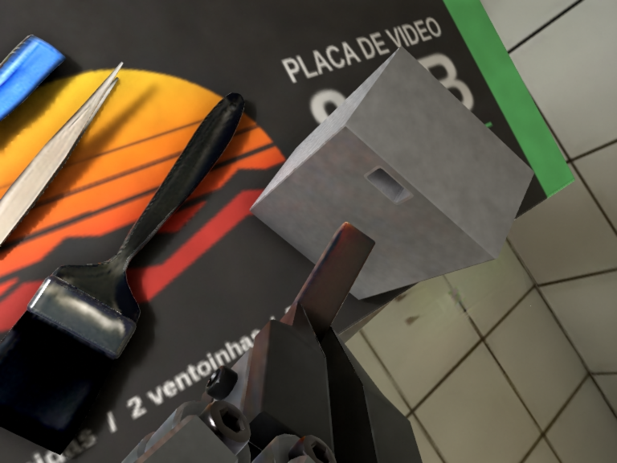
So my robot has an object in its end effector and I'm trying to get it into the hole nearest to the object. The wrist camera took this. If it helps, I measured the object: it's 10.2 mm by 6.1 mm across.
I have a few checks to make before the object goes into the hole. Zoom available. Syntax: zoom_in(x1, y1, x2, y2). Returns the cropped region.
zoom_in(270, 150, 510, 390)
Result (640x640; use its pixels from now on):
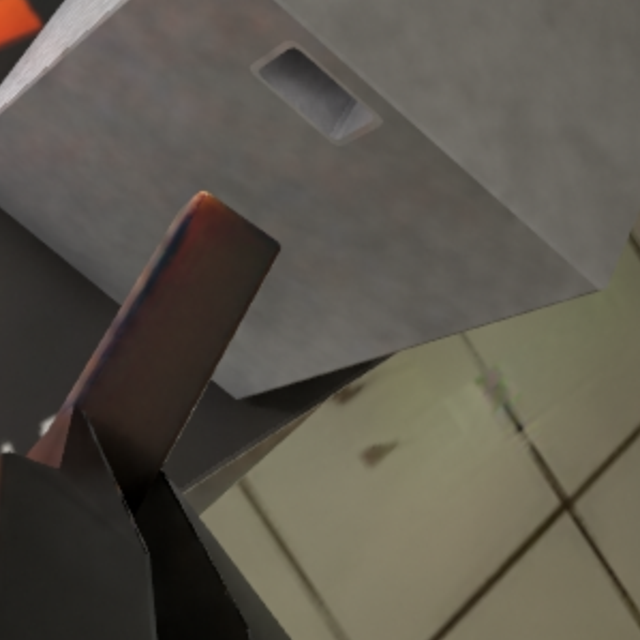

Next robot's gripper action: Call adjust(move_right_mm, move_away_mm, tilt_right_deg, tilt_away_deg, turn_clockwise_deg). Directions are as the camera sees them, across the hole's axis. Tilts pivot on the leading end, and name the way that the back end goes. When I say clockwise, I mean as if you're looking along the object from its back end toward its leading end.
adjust(0.3, -0.3, -1, 0, 7)

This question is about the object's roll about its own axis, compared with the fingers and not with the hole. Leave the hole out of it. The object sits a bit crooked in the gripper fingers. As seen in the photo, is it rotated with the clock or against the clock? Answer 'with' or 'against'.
against
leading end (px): (232, 225)
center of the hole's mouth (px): (315, 94)
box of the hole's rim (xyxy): [255, 45, 377, 141]
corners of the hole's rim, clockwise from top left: (255, 71), (294, 45), (377, 118), (335, 141)
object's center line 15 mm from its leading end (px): (165, 342)
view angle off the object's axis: 60 degrees
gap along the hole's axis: 18.8 mm
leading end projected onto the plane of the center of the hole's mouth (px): (311, 94)
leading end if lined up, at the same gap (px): (236, 225)
